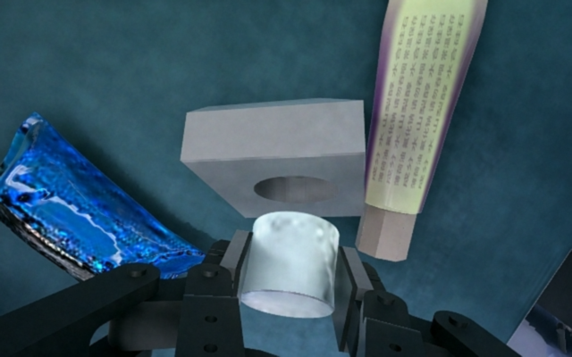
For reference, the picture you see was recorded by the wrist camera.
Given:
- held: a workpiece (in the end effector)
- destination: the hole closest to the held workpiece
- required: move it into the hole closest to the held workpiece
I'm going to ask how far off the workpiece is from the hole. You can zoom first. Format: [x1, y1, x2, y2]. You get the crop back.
[210, 120, 400, 310]
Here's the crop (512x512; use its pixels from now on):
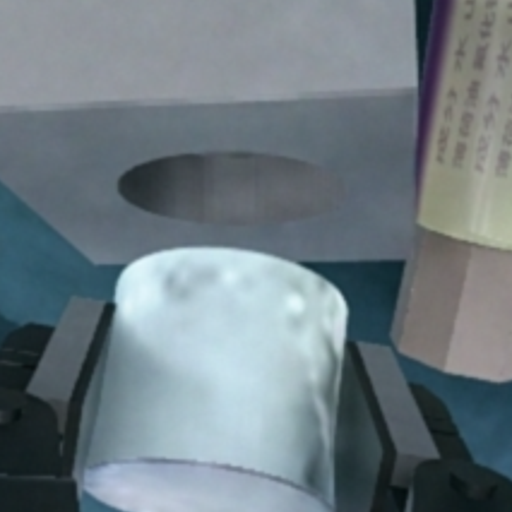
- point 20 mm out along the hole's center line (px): [229, 319]
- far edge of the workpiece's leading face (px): [228, 344]
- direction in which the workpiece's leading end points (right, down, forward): [0.13, -0.84, 0.53]
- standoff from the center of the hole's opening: 1.7 cm
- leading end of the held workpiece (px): [231, 300]
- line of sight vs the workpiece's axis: 65°
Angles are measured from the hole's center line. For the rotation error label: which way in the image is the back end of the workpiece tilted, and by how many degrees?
Left, 5°
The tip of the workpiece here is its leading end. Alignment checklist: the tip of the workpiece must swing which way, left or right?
left
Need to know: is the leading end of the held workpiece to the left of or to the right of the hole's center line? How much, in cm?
0.0 cm
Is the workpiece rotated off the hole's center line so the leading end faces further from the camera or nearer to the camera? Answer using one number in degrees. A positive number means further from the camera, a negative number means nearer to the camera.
13
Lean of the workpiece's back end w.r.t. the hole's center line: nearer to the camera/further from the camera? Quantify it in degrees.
13° nearer
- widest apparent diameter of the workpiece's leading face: 232 px
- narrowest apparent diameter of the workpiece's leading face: 98 px
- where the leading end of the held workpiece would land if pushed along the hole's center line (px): [233, 191]
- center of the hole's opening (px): [232, 192]
